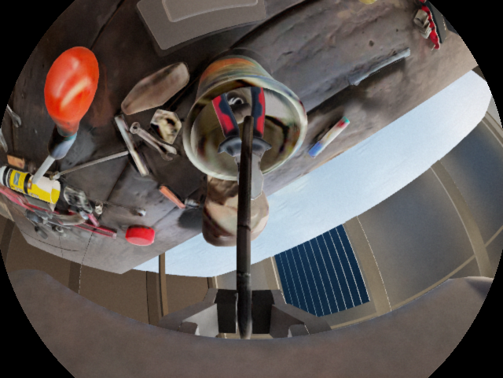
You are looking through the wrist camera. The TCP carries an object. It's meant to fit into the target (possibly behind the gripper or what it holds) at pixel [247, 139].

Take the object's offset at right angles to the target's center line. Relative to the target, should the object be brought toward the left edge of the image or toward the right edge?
It should be brought toward the left edge.

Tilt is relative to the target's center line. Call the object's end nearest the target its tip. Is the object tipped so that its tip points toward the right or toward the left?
Its tip points toward the right.

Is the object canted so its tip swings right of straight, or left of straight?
Right

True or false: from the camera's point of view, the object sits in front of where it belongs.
True

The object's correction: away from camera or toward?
Away from the camera.

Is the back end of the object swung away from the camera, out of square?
Yes

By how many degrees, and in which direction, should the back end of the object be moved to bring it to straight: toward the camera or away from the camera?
10°, toward the camera

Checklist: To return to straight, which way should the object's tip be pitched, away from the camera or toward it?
The tip should be pitched 10° away from the camera.
